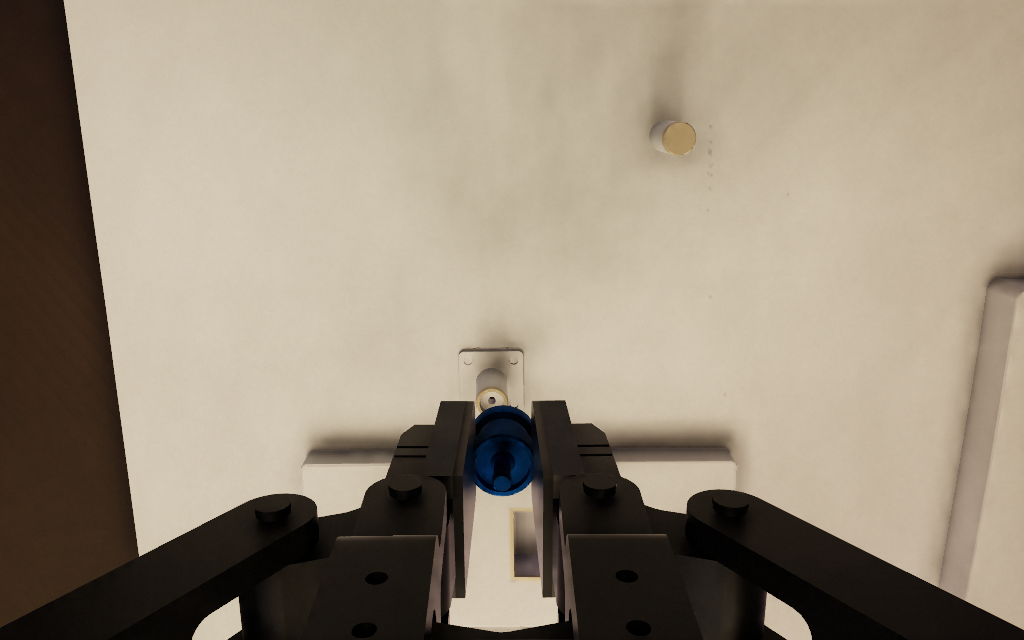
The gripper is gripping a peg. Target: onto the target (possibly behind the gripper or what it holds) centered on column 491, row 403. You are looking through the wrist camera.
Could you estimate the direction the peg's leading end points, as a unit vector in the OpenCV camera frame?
[0.00, -0.28, 0.96]
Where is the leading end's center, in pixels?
(503, 434)
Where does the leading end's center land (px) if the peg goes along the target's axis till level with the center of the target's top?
(503, 391)
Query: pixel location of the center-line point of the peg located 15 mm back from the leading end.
(503, 466)
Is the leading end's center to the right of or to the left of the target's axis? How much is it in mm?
3 mm right
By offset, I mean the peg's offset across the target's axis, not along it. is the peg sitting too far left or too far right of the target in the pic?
too far right
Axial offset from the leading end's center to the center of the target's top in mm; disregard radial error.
26 mm
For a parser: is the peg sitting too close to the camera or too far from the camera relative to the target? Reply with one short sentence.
It is too close to the camera.
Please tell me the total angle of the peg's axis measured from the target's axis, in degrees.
1.3
